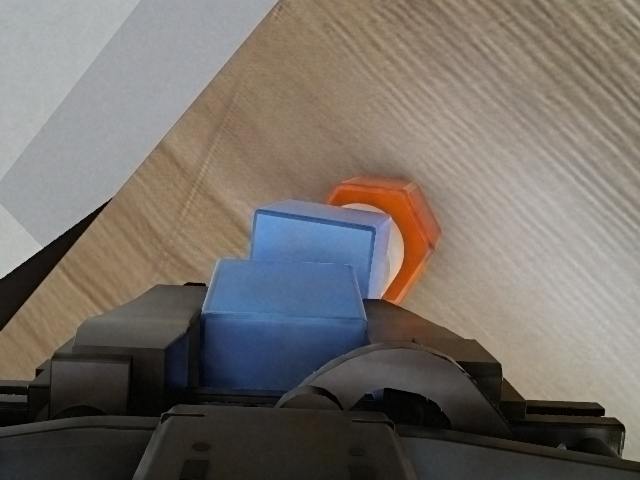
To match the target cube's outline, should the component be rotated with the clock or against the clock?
with
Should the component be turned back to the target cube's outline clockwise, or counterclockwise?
clockwise
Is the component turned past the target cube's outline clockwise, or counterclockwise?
counterclockwise
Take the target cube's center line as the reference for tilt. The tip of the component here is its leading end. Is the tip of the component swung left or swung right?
It's swung left.
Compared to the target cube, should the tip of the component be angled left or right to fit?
Right.
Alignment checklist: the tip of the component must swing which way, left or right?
right
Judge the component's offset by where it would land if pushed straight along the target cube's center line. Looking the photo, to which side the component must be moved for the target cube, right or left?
Right
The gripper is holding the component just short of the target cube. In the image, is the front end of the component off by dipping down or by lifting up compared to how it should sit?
up
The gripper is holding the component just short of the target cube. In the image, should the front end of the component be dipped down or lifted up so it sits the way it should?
down
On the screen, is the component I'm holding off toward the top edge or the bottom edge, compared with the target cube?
bottom
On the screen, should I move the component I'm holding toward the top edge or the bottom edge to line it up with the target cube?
top
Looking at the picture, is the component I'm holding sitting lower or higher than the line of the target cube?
lower
